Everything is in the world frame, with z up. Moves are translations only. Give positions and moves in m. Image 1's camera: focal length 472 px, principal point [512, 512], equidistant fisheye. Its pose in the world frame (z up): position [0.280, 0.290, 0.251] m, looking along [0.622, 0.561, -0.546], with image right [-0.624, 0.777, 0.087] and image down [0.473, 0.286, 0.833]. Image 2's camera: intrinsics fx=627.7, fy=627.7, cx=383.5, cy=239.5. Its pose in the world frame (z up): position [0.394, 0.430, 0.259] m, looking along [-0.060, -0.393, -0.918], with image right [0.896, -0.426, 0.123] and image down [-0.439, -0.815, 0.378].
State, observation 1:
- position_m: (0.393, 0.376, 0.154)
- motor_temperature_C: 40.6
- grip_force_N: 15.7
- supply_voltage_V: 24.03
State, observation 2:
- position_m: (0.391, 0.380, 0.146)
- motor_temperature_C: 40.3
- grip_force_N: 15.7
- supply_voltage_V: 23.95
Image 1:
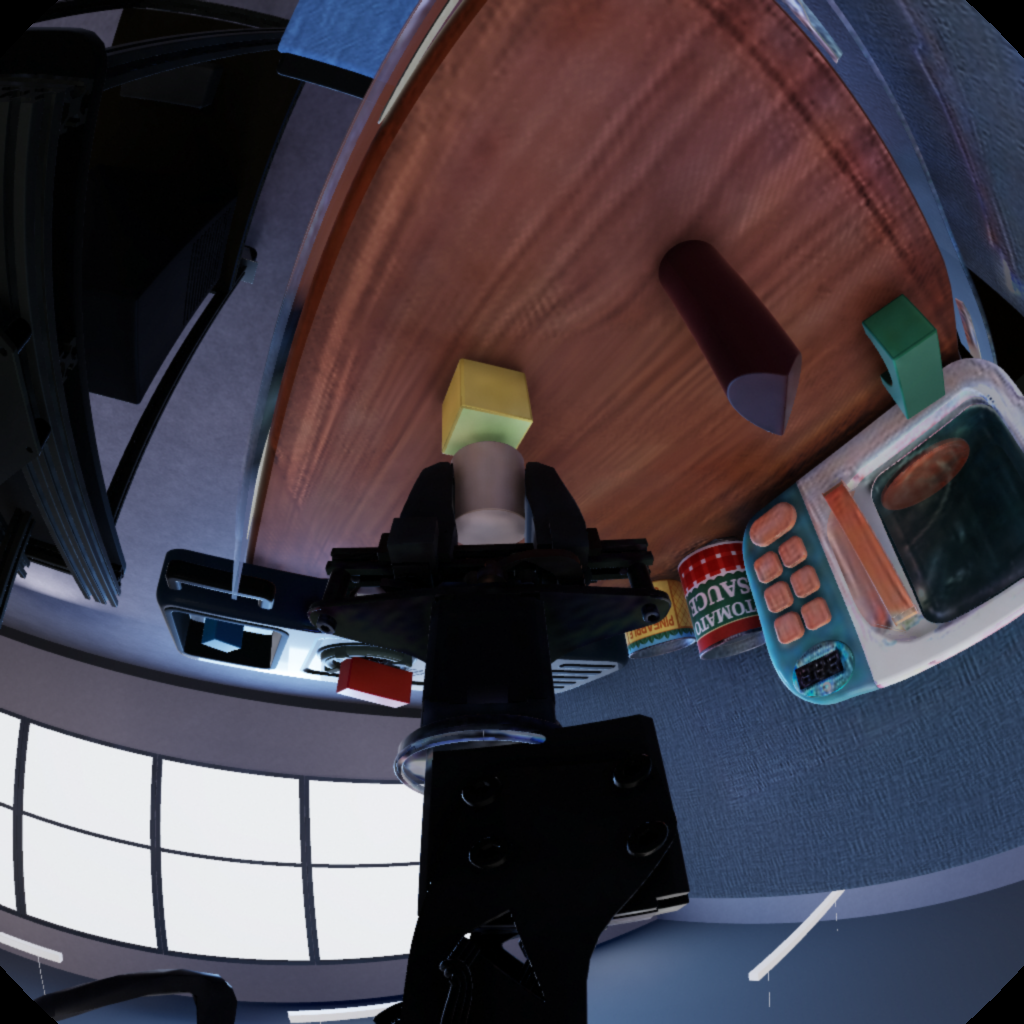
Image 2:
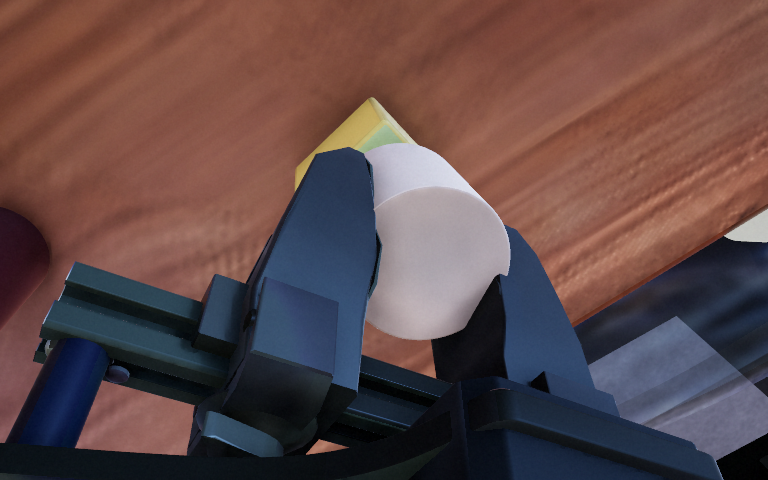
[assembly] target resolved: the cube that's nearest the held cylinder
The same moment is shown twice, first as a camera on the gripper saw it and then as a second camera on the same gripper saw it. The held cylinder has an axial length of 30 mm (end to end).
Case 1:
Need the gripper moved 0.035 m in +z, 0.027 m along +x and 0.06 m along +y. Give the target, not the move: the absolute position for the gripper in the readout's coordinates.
(0.418, 0.440, 0.181)
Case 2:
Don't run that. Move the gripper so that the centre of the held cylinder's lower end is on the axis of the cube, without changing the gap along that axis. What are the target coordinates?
(0.388, 0.378, 0.146)
